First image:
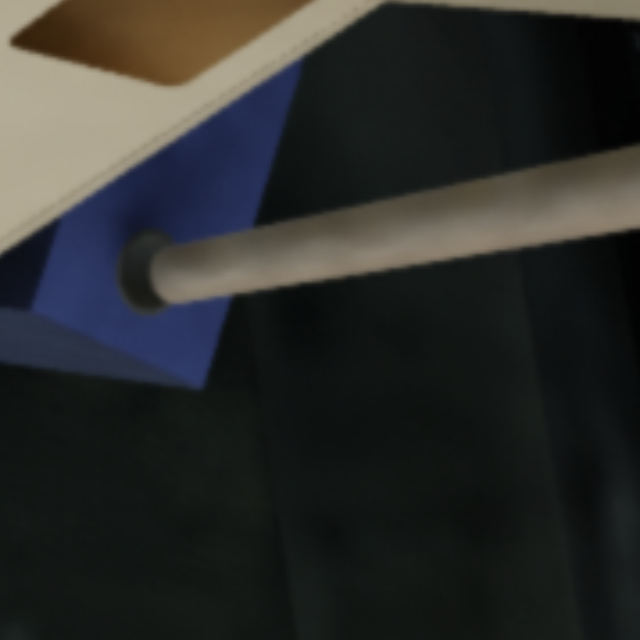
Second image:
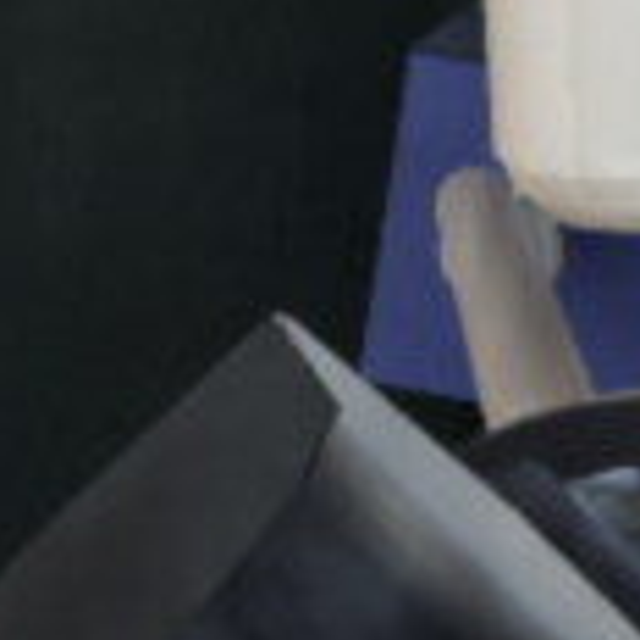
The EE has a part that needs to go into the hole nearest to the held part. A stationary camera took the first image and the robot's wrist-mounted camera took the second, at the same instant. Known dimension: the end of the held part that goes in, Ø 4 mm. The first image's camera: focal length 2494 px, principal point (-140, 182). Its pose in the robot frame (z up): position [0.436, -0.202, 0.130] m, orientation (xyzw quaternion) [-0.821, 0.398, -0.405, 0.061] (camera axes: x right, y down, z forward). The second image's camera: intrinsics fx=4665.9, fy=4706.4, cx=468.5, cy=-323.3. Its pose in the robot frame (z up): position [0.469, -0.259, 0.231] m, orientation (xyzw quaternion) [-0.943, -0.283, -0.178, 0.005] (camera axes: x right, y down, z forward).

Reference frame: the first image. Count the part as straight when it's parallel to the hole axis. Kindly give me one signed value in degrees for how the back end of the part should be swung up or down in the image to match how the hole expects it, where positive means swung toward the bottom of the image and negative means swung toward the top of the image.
+11°

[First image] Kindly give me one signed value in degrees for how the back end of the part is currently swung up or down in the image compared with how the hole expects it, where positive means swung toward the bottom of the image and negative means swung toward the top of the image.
-11°

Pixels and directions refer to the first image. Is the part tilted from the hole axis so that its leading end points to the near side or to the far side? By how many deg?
6° to the near side

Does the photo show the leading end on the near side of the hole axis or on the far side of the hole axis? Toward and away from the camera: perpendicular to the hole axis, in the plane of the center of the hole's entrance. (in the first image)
Near side

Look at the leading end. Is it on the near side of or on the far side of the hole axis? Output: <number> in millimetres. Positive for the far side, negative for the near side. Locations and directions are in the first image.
-3
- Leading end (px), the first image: (162, 277)
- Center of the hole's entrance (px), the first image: (150, 272)
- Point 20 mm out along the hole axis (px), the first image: (366, 289)
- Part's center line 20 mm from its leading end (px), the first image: (414, 229)
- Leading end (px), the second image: (473, 201)
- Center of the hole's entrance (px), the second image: (500, 248)
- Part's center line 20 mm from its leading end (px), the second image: (508, 308)
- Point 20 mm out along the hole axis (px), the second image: (438, 320)
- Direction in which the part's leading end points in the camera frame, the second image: [-0.07, -0.11, 0.99]
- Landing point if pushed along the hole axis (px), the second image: (487, 187)
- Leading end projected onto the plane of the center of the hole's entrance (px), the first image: (115, 273)
